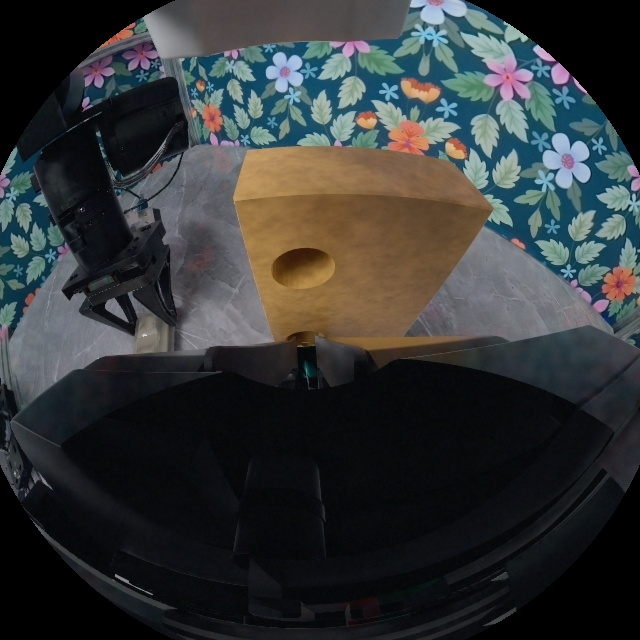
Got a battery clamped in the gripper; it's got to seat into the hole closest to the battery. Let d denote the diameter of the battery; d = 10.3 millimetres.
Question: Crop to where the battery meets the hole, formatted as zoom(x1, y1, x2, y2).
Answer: zoom(260, 310, 360, 410)
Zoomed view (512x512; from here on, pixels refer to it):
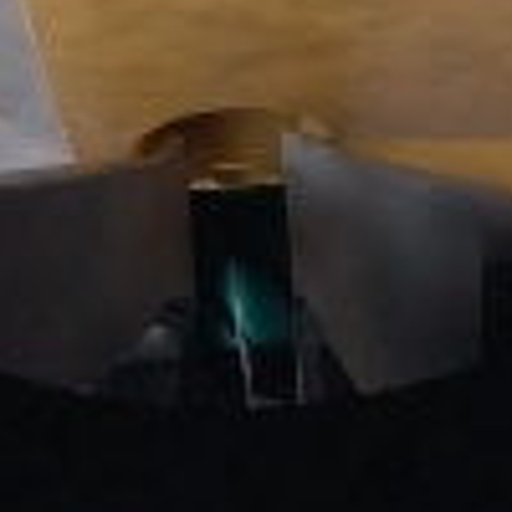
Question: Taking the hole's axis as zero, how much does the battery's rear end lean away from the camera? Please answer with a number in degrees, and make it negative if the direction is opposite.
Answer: 27
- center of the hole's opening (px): (230, 151)
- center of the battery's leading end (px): (234, 166)
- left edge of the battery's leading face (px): (168, 170)
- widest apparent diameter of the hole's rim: 202 px
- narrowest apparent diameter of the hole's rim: 79 px
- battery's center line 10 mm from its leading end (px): (244, 294)
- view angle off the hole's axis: 67°
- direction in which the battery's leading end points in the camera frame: [-0.07, -1.00, 0.02]
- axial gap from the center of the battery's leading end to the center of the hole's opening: 1.5 mm
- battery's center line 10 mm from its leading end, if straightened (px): (247, 291)
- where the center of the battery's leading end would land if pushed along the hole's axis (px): (232, 147)
